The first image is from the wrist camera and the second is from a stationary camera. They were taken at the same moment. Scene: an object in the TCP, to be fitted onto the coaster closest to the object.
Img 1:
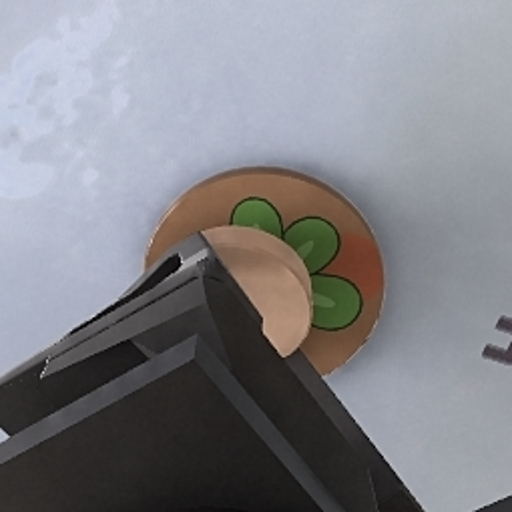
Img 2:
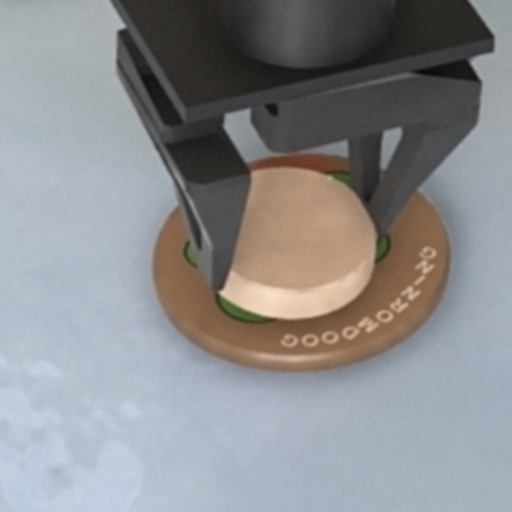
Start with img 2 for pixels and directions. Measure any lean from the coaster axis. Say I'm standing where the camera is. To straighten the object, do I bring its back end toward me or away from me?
Away
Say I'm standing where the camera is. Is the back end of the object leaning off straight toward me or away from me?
Toward
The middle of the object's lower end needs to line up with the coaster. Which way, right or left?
Right
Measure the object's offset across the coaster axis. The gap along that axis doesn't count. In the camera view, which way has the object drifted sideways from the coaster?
To the left
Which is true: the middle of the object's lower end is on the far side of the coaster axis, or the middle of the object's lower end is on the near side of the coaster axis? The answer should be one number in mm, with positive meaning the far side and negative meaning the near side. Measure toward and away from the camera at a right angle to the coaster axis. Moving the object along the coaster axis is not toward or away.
-8.5
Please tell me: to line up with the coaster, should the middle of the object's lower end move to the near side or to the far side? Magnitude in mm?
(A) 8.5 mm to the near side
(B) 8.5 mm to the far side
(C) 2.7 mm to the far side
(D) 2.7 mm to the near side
B
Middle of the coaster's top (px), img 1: [262, 287]
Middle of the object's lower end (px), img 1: [237, 288]
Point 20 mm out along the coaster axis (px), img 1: [260, 316]
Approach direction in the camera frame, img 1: [0.05, -0.24, 0.97]
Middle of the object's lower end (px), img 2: [286, 257]
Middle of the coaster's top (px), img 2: [301, 251]
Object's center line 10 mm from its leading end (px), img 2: [288, 236]
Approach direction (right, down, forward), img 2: [0.00, 0.76, 0.65]
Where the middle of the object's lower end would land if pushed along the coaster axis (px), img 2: [287, 270]
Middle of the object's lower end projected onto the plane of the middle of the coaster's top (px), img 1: [238, 280]
